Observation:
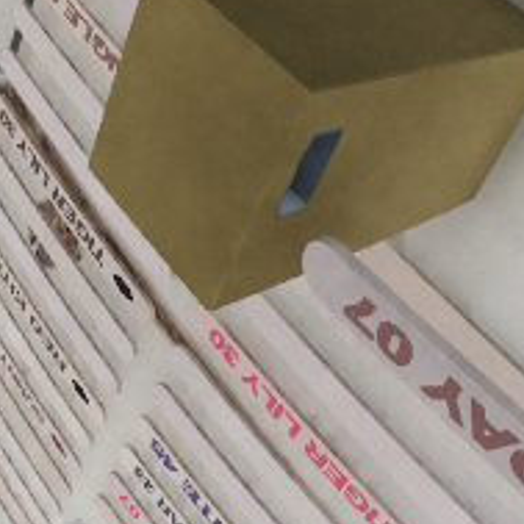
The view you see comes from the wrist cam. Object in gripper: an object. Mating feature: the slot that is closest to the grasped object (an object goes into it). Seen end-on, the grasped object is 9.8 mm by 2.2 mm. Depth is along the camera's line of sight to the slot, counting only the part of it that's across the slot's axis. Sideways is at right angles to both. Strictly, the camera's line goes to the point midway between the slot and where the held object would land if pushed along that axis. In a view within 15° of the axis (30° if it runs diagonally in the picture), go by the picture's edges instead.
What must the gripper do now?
Swing the object's back end 4° farther from the camera, pivoting on its leading end. Roll it 12° clockwise, as seen from its back end. Move the object 7 mm right. Then guide it straight in.

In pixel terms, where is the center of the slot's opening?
(308, 173)

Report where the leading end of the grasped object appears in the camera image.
(308, 249)

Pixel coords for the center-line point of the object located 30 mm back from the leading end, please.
(470, 404)

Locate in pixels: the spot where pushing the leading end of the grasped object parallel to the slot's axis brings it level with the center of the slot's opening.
(273, 215)
